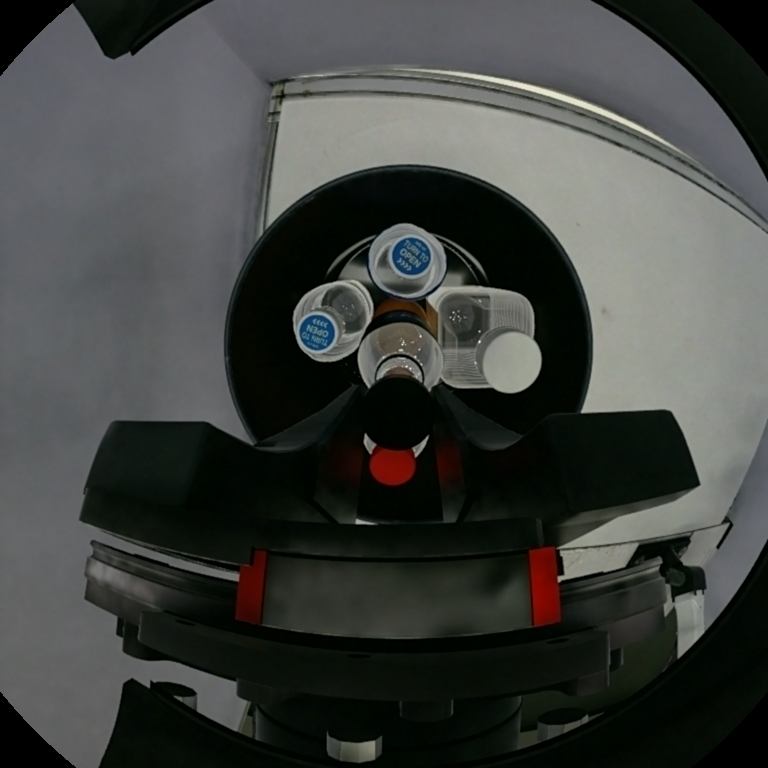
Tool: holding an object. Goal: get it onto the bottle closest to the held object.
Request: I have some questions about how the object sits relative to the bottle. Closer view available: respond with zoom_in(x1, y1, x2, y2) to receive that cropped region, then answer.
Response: zoom_in(280, 340, 470, 530)
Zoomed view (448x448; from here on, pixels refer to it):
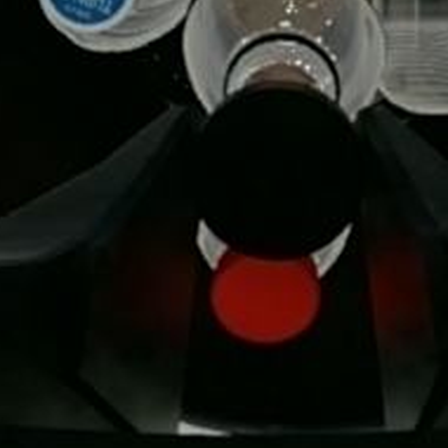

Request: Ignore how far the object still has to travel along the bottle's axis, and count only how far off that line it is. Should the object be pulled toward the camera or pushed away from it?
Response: pushed
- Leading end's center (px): (278, 163)
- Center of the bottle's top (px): (280, 106)
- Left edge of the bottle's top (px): (229, 103)
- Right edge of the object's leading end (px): (362, 168)
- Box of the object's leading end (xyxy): [193, 78, 362, 243]
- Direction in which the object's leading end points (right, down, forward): [0.06, -0.15, 0.99]
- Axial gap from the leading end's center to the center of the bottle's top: 55.0 mm
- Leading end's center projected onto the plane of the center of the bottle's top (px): (283, 76)
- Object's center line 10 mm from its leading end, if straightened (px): (276, 186)
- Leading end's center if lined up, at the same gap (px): (274, 201)
